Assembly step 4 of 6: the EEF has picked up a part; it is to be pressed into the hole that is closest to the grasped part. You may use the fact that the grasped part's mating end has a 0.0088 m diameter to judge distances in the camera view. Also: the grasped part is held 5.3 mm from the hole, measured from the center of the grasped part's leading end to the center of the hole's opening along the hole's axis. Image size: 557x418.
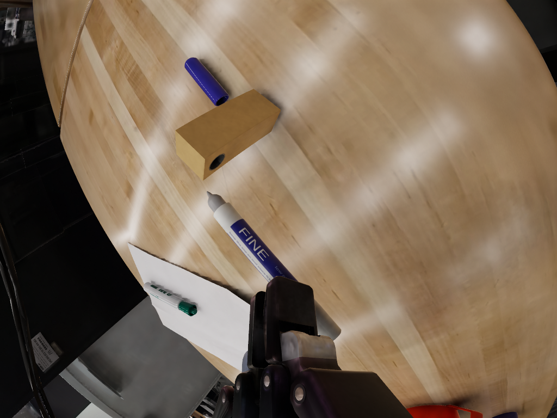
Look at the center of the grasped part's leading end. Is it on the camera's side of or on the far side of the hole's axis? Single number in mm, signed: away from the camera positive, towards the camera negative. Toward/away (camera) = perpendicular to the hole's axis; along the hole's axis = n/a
+6.8

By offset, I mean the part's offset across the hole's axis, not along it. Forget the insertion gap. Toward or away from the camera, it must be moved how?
Toward the camera

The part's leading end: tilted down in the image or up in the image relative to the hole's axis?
Up

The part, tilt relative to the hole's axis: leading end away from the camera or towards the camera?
Away

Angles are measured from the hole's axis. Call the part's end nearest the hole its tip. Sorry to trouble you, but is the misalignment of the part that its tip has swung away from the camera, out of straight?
Yes
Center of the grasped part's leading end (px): [207, 191]
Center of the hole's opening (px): [217, 162]
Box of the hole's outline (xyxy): [209, 154, 224, 169]
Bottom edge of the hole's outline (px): [210, 169]
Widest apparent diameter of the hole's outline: 20 px
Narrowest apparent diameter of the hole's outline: 7 px
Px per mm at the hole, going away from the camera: 0.7
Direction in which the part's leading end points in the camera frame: [-0.66, -0.71, 0.25]
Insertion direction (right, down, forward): [-0.73, -0.68, 0.05]
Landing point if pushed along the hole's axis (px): [200, 185]
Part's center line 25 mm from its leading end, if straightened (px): [238, 222]
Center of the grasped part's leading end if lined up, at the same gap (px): [223, 168]
